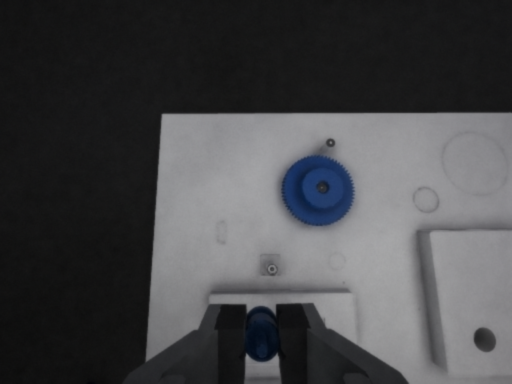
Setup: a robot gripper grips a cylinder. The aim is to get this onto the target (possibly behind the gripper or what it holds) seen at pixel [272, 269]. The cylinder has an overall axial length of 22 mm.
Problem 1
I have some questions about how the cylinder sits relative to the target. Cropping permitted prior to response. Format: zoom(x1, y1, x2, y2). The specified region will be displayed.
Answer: zoom(170, 224, 330, 384)
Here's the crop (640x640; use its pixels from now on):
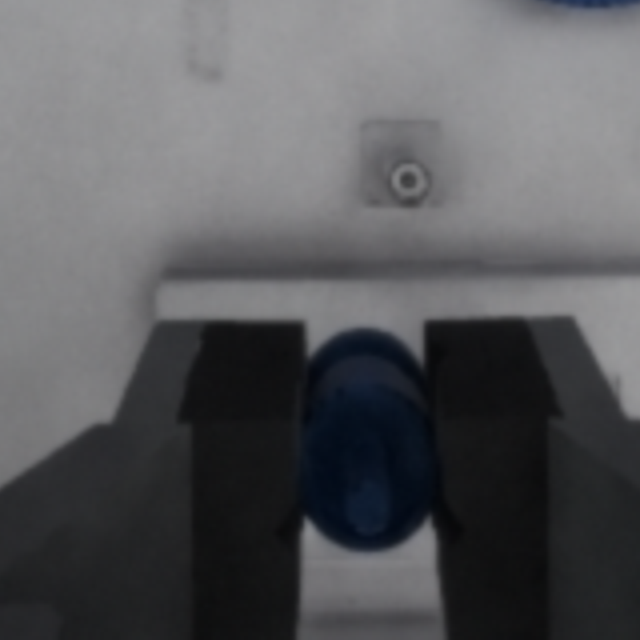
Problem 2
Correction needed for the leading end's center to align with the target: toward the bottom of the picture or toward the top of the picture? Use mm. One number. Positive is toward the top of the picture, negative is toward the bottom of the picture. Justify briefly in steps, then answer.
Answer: Leading end at x=363, y=400, target at x=409, y=182
Gap along the axis ≈ 69.2 mm
Pushed straight on, it lands at x=351, y=220
Its miss has a component of 38.1 px toward the bottom of the picture
Scale that way ≈ 5.44 px/mm
Offset = 38.1 / 5.44 = 7.0 mm
Final answer: 7.0
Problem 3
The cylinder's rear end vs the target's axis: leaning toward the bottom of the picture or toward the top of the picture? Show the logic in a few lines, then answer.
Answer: Leading end at x=363, y=400
20 mm back along its center line: x=366, y=495
If it were straight, that would be at x=371, y=521
The difference has a component of 25.4 px toward the top of the picture
At about 13.37 px/mm, that's 25.4 / 13.37 = 1.9 mm
Its rear end leans asin(1.9 / 20) = 5° that way, so its leading end points toward the bottom of the picture
Final answer: up
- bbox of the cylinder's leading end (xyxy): [296, 326, 430, 476]
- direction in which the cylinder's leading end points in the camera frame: [0.01, 0.24, 0.97]
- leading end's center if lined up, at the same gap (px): x=467, y=329
